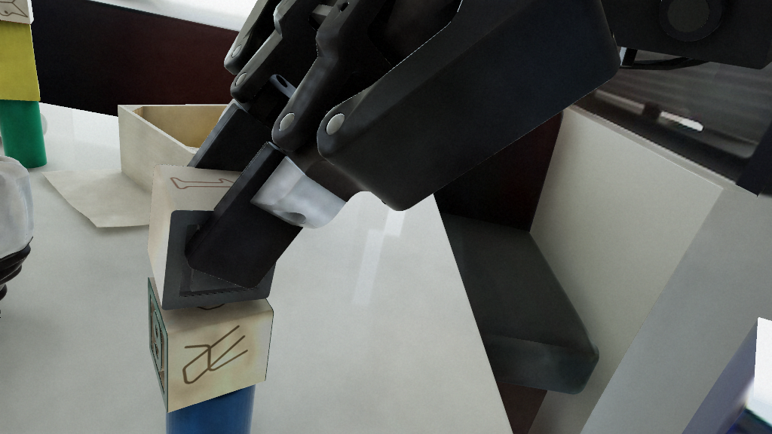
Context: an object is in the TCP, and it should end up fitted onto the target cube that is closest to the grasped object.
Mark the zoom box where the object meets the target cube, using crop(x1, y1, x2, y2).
crop(90, 180, 340, 430)
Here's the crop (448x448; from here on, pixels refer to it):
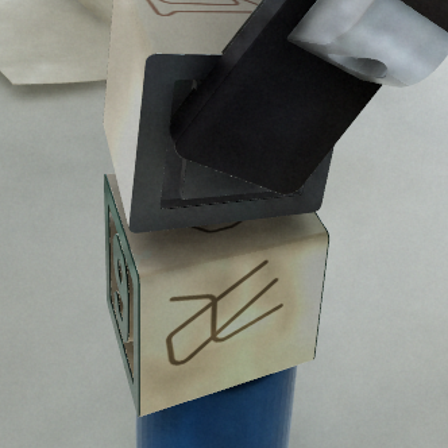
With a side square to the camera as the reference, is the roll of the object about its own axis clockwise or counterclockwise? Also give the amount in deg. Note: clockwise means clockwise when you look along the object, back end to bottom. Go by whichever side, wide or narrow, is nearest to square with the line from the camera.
17 degrees counterclockwise
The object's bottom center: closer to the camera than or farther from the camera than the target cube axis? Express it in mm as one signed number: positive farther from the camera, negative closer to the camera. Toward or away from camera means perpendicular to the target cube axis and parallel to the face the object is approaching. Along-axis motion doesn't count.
5
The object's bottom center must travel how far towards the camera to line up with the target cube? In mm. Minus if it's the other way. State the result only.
5
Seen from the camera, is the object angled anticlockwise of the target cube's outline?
No
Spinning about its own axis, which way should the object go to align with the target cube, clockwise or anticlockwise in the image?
It should go anticlockwise.
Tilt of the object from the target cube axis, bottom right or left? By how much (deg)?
6 degrees left
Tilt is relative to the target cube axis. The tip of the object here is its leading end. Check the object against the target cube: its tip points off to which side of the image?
Left
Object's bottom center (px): (210, 169)
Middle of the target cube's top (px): (215, 202)
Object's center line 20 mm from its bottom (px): (225, 70)
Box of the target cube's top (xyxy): [102, 144, 331, 279]
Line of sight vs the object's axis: 56 degrees
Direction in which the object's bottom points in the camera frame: [-0.29, 0.88, 0.37]
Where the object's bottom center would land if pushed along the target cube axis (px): (209, 186)
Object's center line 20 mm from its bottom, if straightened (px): (212, 69)
